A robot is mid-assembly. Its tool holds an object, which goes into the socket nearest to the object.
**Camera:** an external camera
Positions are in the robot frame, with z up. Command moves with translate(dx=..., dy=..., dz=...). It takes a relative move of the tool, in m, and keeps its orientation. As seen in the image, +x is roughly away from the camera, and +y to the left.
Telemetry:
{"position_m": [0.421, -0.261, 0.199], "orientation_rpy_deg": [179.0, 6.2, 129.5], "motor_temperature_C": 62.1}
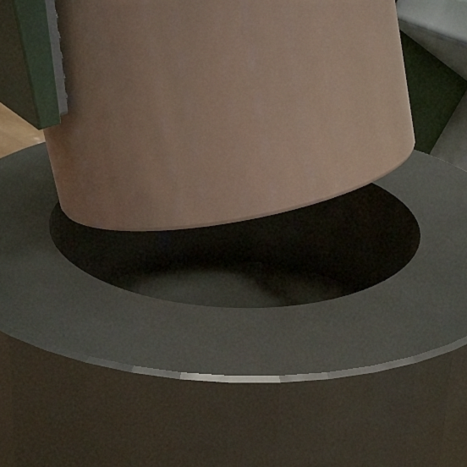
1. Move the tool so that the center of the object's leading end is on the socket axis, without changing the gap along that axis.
translate(dx=-0.004, dy=0.000, dz=0.000)
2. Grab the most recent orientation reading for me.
[179.0, 6.2, 129.5]
